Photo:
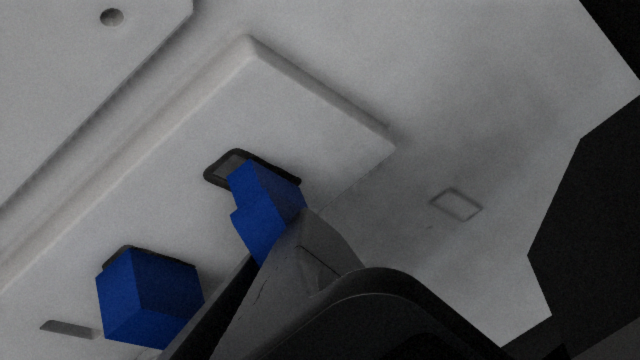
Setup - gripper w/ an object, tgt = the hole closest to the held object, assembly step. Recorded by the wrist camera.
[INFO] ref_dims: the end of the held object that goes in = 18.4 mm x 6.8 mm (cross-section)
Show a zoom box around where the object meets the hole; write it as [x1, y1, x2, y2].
[180, 120, 360, 300]
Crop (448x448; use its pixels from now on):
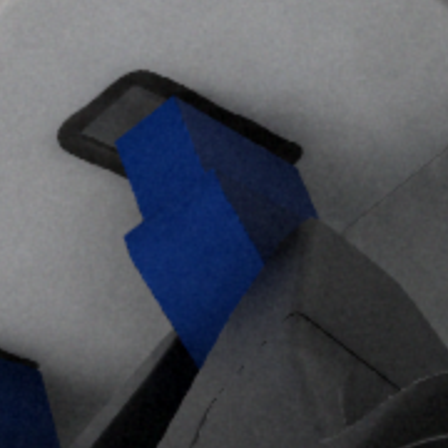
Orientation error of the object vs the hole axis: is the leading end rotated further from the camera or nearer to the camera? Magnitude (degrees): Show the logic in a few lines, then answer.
Leading end at [209, 155]
10 mm back along its center line: [245, 244]
If it were straight, that would be at [240, 243]
The difference has a component of 1.9 px further from the camera
At about 6.79 px/mm, that's 1.9 / 6.79 = 0.3 mm
Its tail end leans asin(0.3 / 10) = 2° that way, so its leading end points nearer to the camera
Answer: 2 degrees nearer
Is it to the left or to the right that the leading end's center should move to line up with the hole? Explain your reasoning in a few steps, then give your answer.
Leading end at [209, 155], hole at [183, 146]
Gap along the axis ≈ 2.4 mm
Pushed straight in, it lands at [202, 135]
Its miss has a component of 21.3 px to the right
Scale that way ≈ 11.35 px/mm
Offset = 21.3 / 11.35 = 1.9 mm
Answer: Left
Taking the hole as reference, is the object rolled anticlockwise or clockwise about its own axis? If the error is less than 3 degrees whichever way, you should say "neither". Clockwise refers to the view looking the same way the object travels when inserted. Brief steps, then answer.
Across its leading end, its midline runs from [180, 177] to [238, 133]
Matched to the hole, that would run from [182, 178] to [236, 132]
So it's rolled about 5° clockwise
Answer: Clockwise
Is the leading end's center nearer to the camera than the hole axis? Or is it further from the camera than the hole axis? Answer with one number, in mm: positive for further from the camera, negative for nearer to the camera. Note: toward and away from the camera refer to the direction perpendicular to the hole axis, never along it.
-0.6
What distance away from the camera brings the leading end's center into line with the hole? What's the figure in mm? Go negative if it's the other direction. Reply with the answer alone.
0.6
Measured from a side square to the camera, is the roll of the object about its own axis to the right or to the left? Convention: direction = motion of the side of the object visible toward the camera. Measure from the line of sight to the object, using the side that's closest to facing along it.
Left
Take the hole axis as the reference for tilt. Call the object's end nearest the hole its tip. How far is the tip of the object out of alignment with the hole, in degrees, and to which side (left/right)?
2 degrees, left
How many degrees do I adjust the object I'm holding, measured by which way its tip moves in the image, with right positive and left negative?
2°
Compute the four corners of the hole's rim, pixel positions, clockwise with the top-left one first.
[75, 136], [135, 83], [284, 156], [226, 203]
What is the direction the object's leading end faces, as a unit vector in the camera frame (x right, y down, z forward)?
[-0.35, -0.75, 0.57]
